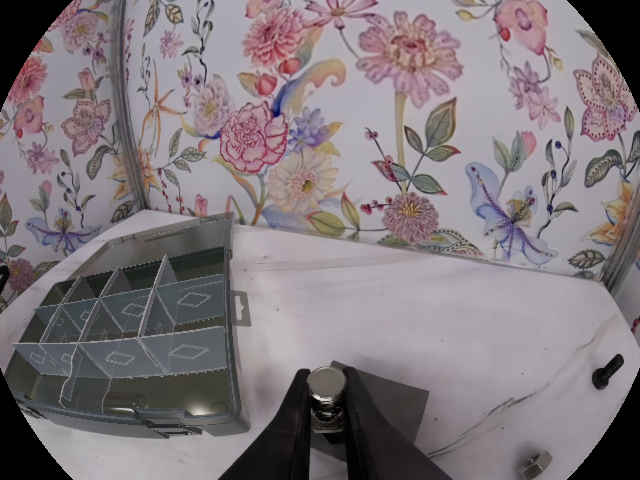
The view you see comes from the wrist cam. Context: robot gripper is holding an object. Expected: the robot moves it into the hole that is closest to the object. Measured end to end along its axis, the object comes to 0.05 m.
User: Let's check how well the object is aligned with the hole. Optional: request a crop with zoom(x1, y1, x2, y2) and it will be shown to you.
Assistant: zoom(280, 330, 430, 480)
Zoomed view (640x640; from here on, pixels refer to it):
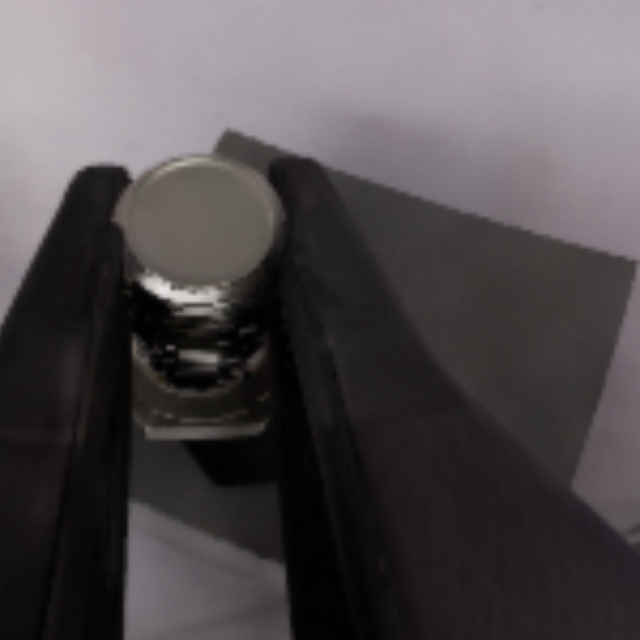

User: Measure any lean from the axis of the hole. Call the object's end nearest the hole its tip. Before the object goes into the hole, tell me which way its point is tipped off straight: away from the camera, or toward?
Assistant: Away

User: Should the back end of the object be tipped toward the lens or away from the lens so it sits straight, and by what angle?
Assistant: Away from the lens, 4°

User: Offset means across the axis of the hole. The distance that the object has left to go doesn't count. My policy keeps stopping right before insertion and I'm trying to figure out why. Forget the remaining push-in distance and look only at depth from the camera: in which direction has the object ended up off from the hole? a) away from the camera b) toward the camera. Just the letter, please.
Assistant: a

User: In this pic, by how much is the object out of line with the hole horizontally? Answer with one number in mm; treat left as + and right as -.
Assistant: +9.0 mm

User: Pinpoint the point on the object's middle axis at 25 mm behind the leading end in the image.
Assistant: [199, 302]

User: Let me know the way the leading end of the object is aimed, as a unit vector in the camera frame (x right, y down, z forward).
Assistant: [0.02, 0.83, 0.56]

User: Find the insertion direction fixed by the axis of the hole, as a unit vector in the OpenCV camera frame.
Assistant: [0.04, 0.86, 0.50]

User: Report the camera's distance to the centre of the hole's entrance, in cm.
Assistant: 14.9 cm

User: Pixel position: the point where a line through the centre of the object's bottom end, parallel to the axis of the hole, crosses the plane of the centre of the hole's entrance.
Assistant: [200, 377]
